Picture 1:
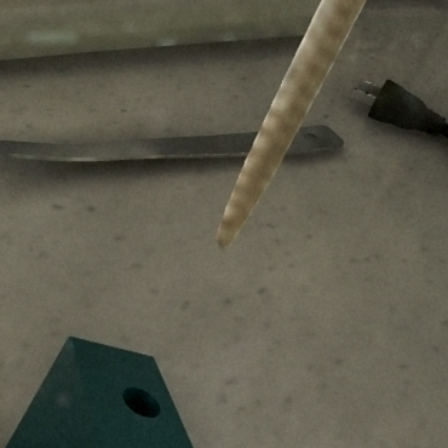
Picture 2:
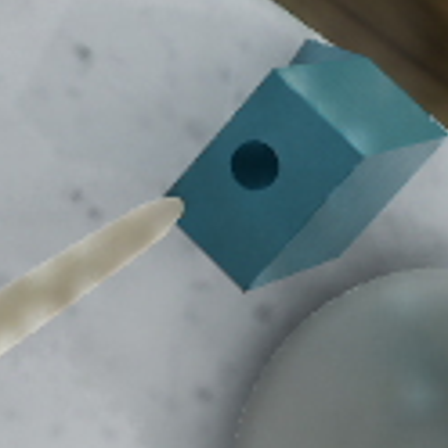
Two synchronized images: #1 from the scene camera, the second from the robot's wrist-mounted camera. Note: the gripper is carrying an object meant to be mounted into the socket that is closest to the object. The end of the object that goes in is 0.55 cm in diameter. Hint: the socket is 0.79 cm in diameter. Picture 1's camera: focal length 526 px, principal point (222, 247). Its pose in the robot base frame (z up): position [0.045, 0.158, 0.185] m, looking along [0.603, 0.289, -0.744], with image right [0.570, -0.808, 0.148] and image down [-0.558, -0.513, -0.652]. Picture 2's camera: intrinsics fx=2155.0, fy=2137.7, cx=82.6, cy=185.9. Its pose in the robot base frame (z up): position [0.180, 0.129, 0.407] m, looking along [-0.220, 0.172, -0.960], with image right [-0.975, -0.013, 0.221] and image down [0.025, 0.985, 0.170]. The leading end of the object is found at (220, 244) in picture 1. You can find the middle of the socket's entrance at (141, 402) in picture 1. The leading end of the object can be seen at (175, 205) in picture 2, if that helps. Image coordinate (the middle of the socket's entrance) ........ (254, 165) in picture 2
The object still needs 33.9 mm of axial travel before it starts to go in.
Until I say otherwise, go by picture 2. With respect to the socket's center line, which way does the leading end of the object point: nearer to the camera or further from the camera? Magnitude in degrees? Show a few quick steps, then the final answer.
Leading end at (175, 205)
50 mm back along its center line: (81, 267)
If it were straight, that would be at (15, 245)
The difference has a component of 56.0 px nearer to the camera
At about 7.44 px/mm, that's 56.0 / 7.44 = 7.5 mm
Its back end leans asin(7.5 / 50) = 9° that way, so its leading end points further from the camera
Final answer: Further, 9°
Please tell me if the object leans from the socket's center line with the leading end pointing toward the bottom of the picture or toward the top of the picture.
Up
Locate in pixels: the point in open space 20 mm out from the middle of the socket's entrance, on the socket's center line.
(206, 176)
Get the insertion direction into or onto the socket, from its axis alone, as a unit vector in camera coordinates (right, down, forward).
[0.42, -0.09, 0.90]
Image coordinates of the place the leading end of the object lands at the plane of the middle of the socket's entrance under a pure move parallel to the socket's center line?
(259, 184)
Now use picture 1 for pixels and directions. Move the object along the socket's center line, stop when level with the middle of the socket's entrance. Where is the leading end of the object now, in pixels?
(127, 393)
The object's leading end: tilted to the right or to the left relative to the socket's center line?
Right
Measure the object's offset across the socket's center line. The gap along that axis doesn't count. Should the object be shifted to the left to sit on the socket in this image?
No
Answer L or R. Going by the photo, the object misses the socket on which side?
L
